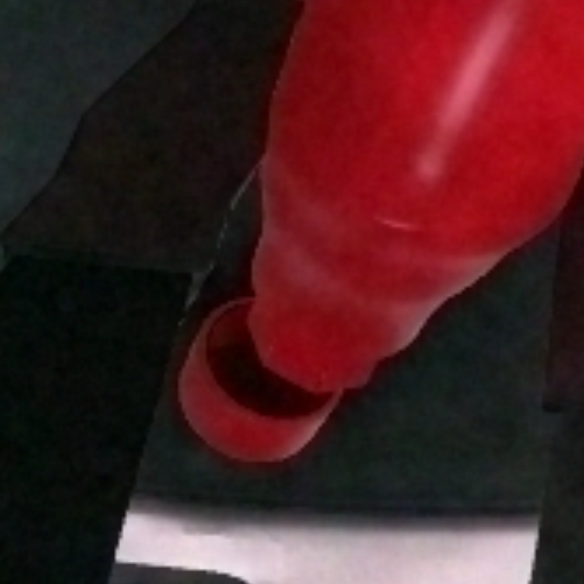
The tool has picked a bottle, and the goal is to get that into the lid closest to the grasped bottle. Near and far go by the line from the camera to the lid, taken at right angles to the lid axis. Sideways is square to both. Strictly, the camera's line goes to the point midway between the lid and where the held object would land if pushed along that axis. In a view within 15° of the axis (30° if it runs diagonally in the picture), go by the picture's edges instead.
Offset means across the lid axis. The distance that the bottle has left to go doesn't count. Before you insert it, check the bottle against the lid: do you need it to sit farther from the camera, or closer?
Farther
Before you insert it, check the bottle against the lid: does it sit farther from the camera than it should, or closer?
Closer
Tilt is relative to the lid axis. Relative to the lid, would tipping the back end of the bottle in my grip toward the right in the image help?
Yes
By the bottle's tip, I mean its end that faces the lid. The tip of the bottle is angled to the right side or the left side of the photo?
It is angled to the right side.
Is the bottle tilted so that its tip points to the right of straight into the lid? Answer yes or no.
yes
